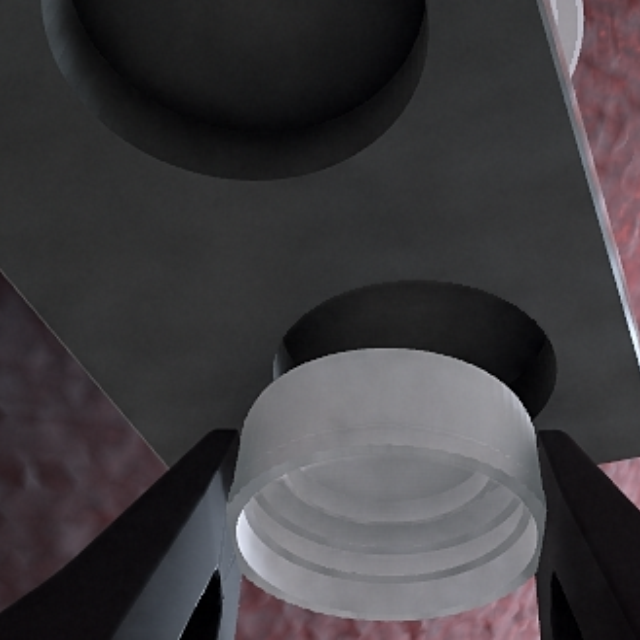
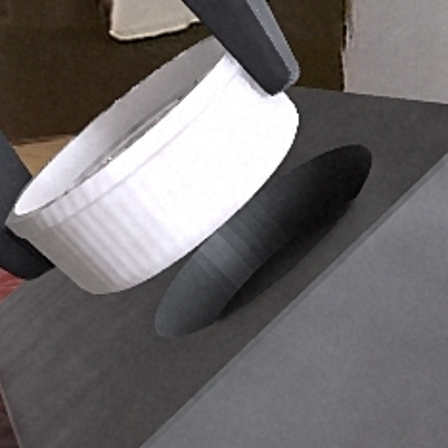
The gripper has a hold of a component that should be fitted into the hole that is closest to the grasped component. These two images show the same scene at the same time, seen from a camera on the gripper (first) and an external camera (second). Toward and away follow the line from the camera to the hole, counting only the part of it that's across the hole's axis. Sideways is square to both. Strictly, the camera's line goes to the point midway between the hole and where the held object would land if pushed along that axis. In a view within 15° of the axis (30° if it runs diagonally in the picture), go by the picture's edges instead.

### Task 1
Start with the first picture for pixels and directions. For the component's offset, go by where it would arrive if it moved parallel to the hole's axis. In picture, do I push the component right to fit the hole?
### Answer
Yes

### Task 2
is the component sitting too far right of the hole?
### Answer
no
